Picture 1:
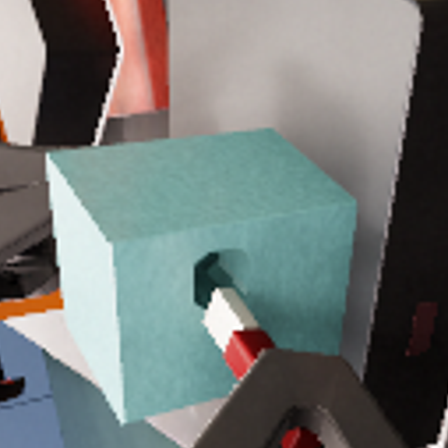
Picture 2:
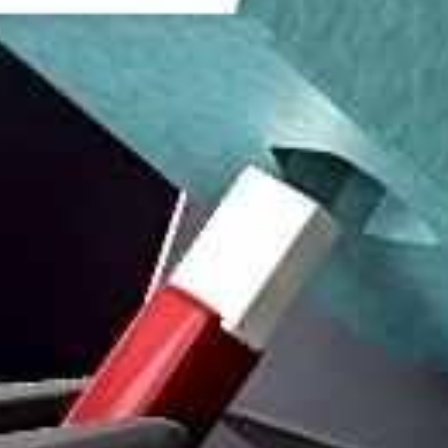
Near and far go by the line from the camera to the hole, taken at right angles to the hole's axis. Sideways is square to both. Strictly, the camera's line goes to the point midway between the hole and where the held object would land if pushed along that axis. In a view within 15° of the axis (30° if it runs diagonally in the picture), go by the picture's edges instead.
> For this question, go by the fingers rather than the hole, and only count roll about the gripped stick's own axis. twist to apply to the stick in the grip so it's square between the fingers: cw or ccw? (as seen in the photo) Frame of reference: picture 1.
ccw

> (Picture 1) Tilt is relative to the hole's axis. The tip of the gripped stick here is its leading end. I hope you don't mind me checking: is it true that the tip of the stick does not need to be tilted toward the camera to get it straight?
Yes

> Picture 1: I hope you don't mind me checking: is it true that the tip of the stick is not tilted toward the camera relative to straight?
No

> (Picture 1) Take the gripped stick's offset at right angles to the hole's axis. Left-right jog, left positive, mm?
-3.4 mm

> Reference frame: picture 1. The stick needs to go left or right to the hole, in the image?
Right

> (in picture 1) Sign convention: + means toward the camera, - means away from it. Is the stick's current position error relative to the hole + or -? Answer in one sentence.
The error is -.

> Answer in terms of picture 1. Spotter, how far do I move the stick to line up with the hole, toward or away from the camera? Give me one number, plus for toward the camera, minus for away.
+2.9 mm
